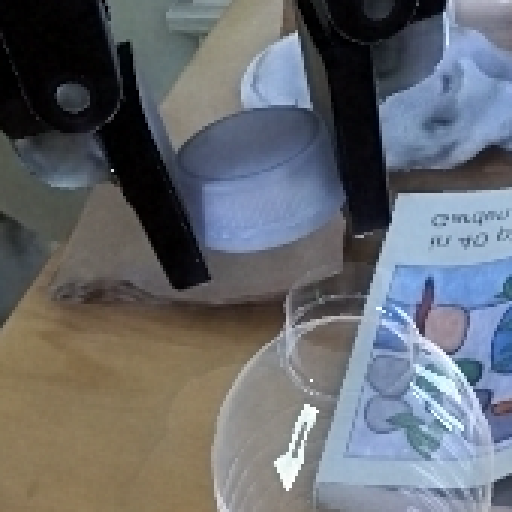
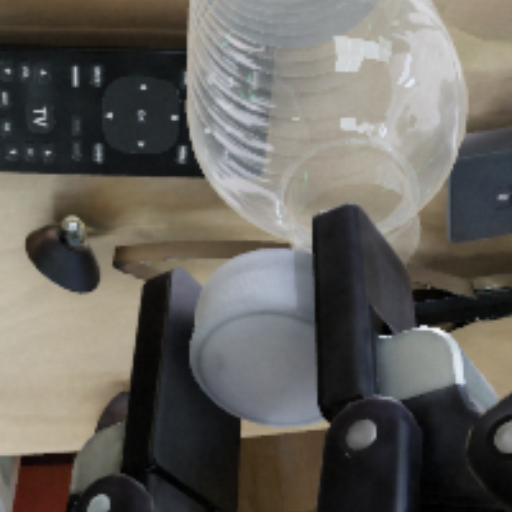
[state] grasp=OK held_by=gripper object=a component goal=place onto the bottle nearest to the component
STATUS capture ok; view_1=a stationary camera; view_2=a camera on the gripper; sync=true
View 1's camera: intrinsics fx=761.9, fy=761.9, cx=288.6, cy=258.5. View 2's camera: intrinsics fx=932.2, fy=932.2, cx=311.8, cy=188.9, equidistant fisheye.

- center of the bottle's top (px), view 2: (348, 204)
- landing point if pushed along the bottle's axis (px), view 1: (279, 326)
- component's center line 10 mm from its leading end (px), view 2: (277, 361)
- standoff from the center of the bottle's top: 30 mm

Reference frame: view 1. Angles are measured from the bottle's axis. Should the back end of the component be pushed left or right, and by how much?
Right, 10°

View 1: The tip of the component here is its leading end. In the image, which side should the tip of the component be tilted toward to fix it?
Left

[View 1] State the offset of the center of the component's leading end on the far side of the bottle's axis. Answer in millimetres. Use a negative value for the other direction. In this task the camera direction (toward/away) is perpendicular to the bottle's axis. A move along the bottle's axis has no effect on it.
+5

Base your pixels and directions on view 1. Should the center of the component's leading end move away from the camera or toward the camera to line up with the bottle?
toward
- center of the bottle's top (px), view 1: (349, 340)
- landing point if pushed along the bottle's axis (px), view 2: (272, 207)

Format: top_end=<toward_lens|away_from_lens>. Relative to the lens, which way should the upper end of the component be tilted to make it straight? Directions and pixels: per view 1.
top_end=toward_lens

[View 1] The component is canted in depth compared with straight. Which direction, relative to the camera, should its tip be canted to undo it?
Away from the camera
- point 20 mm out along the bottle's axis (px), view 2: (363, 273)

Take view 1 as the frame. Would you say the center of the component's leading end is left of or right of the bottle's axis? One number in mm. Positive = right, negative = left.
-13

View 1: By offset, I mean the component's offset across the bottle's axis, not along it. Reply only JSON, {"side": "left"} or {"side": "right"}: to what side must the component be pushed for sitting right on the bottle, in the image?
{"side": "right"}
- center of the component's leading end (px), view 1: (267, 203)
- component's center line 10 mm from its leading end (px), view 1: (252, 152)
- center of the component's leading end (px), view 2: (284, 318)
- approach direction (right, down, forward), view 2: [-0.10, -0.57, 0.81]

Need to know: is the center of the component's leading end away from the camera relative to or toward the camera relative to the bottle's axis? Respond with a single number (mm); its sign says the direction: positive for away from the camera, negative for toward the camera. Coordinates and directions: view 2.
-2
